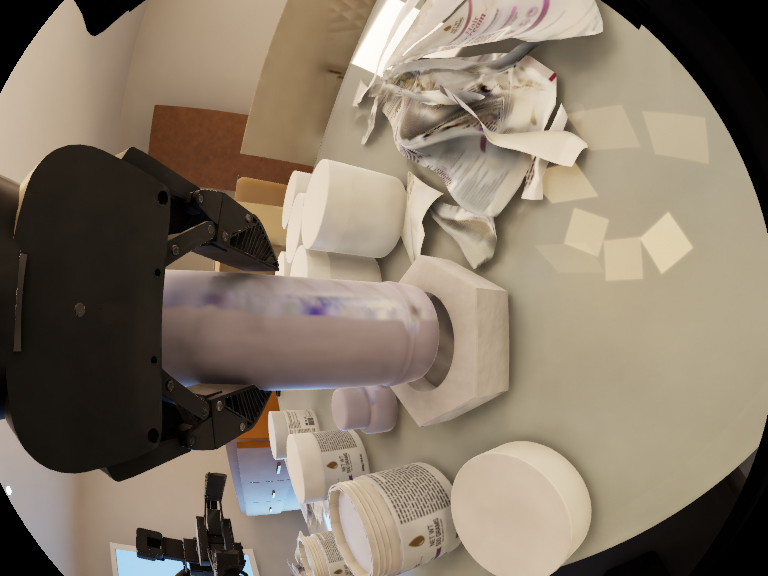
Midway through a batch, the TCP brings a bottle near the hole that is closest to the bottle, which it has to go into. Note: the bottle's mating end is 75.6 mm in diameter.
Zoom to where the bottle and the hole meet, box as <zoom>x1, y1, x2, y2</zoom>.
<zoom>80, 90, 530, 540</zoom>
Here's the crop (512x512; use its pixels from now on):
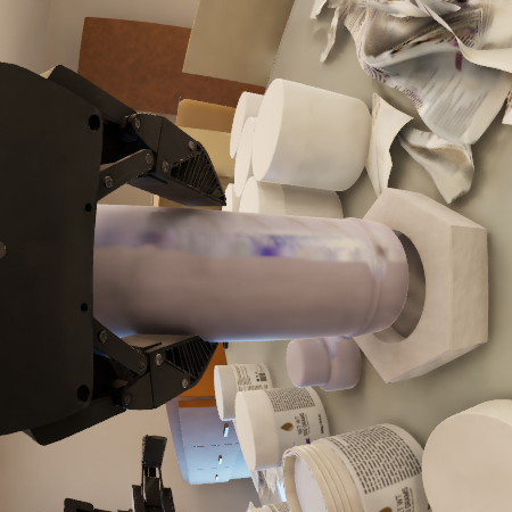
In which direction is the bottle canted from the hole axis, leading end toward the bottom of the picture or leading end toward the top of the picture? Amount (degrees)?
0°
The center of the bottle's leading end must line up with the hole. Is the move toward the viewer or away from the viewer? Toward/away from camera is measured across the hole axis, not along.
Toward
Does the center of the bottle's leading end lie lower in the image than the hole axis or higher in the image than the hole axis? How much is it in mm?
Higher, 7 mm
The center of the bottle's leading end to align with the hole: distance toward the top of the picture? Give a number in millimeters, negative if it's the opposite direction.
-7
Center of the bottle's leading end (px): (377, 276)
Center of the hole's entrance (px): (386, 286)
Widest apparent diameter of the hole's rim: 114 px
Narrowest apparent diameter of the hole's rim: 69 px
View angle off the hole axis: 54°
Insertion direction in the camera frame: [0.87, 0.07, 0.49]
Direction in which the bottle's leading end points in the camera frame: [0.87, 0.07, 0.49]
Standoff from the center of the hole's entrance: 3 mm
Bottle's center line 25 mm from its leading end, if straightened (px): (345, 277)
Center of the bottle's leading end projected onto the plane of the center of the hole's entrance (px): (381, 276)
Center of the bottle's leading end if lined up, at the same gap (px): (382, 286)
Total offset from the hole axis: 9 mm
